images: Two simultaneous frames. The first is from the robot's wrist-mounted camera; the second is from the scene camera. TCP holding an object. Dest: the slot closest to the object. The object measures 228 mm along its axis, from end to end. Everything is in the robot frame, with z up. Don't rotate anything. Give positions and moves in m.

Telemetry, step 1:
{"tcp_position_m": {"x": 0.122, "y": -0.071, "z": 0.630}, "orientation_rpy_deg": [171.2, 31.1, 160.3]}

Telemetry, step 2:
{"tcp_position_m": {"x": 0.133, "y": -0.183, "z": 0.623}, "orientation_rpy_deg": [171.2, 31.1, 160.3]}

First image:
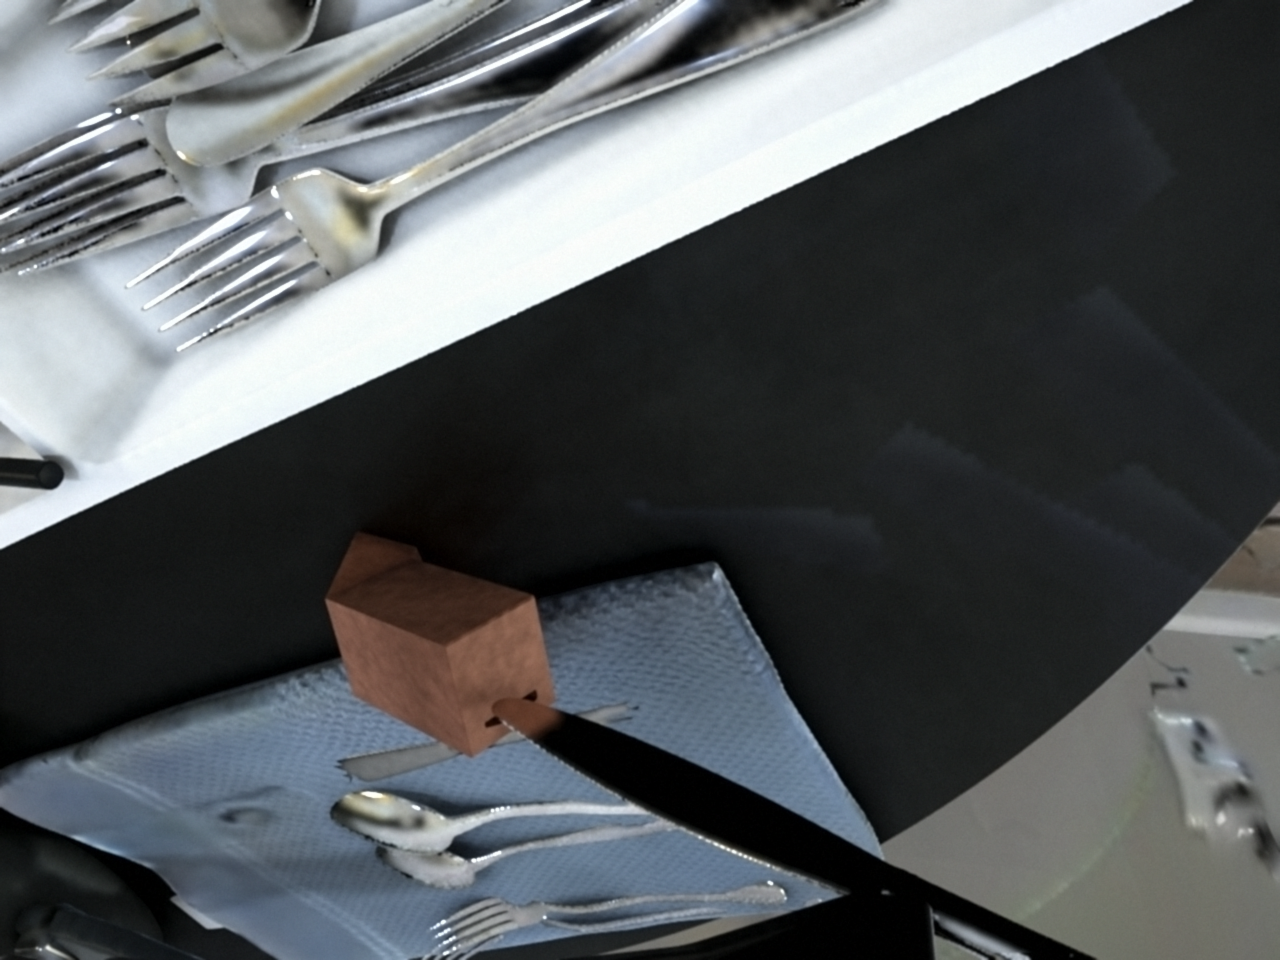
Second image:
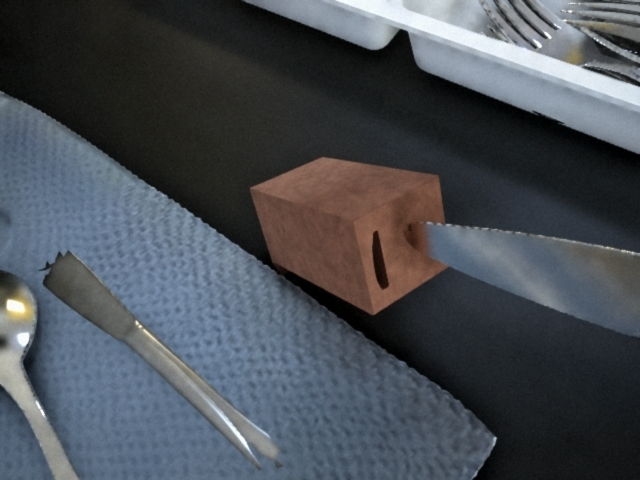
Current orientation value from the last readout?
[171.2, 31.1, 160.3]
